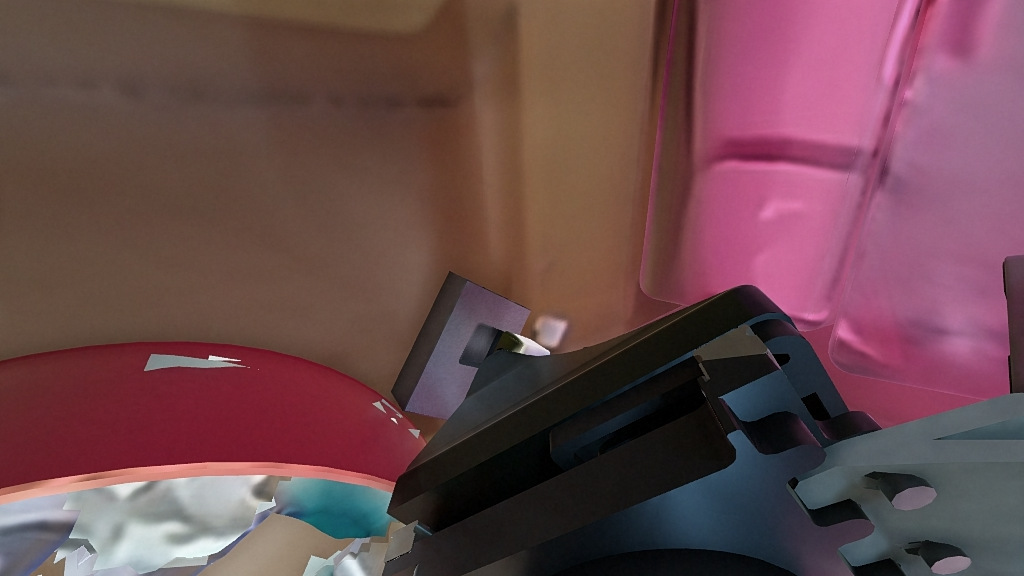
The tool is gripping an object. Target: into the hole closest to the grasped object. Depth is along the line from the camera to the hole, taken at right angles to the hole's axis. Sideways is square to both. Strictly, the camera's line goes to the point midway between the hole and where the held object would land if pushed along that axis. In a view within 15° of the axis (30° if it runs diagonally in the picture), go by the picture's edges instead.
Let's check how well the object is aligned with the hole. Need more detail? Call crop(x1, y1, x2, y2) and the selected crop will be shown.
crop(430, 260, 560, 390)
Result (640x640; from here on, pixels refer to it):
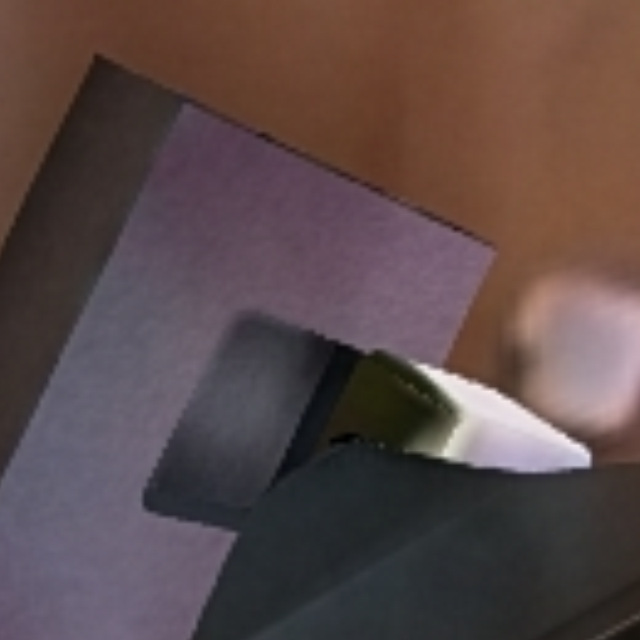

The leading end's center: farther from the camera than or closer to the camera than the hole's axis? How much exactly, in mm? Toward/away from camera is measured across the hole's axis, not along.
1 mm farther

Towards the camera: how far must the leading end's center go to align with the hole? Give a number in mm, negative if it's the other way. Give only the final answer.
1

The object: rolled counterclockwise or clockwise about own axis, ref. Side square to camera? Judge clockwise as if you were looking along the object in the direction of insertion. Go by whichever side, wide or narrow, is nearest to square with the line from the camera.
counterclockwise

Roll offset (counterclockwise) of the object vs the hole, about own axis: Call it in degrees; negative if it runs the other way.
0.2

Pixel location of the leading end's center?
(386, 473)

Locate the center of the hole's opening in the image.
(263, 431)

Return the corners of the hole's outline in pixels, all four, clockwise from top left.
(236, 299), (384, 360), (290, 556), (136, 507)

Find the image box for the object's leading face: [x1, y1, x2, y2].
[260, 339, 505, 598]

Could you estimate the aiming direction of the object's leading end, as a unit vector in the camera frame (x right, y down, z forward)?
[-0.57, -0.27, 0.78]

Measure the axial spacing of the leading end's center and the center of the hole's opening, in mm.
20

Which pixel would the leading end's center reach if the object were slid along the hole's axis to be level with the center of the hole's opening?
(289, 403)

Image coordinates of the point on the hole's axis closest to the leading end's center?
(359, 504)
